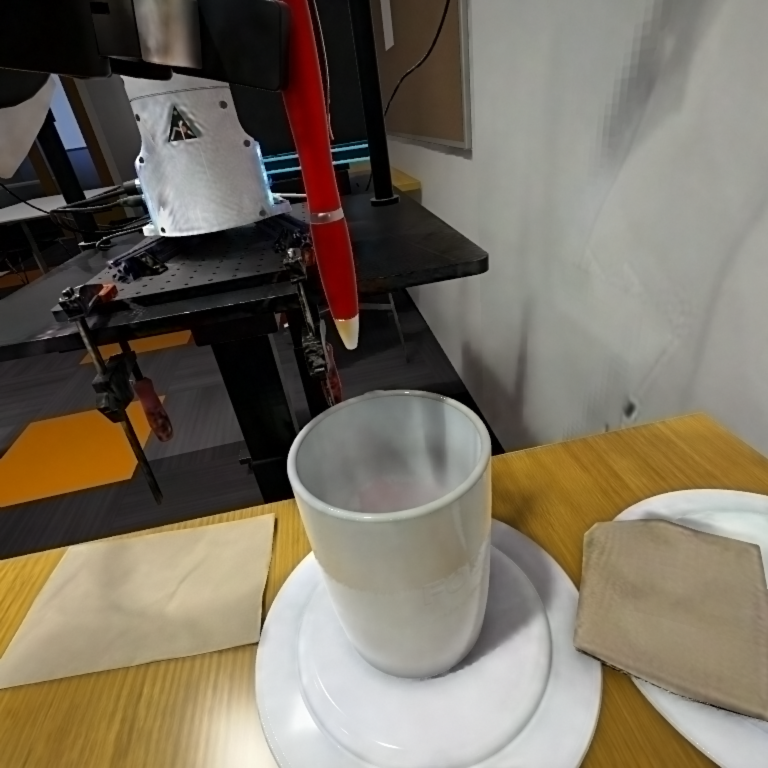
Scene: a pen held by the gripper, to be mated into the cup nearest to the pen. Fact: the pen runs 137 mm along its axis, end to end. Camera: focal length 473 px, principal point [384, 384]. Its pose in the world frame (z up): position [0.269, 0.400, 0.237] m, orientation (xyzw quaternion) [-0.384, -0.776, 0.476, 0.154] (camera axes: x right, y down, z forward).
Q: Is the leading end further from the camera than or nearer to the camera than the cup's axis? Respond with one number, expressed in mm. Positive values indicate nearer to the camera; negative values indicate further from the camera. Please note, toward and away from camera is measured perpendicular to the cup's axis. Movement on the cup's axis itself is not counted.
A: -8.8
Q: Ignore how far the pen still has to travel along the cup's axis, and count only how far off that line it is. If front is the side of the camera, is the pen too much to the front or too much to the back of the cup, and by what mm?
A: Too much to the back, 8.8 mm.
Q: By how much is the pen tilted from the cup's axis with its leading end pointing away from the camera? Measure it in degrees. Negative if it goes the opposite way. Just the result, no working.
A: 1
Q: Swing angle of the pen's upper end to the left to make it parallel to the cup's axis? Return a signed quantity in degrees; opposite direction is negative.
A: -1
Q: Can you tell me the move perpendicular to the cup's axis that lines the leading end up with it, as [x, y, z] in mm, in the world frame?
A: [-0.2, 12.0, 0.0]
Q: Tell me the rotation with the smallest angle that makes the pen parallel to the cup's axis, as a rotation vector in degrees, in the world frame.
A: [0, -1, 0]
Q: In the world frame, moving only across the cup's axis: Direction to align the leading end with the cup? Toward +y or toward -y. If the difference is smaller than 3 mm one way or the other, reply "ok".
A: +y
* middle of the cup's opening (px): [387, 442]
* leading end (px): [351, 347]
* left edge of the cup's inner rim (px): [294, 458]
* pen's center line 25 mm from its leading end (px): [340, 289]
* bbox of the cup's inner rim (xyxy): [294, 393, 482, 512]
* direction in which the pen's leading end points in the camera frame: [0.14, 0.85, 0.51]
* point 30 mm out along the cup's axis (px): [378, 384]
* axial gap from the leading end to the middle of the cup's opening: 44.3 mm
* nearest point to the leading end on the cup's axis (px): [373, 353]
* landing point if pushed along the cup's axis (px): [367, 434]
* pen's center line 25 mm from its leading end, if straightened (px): [341, 289]
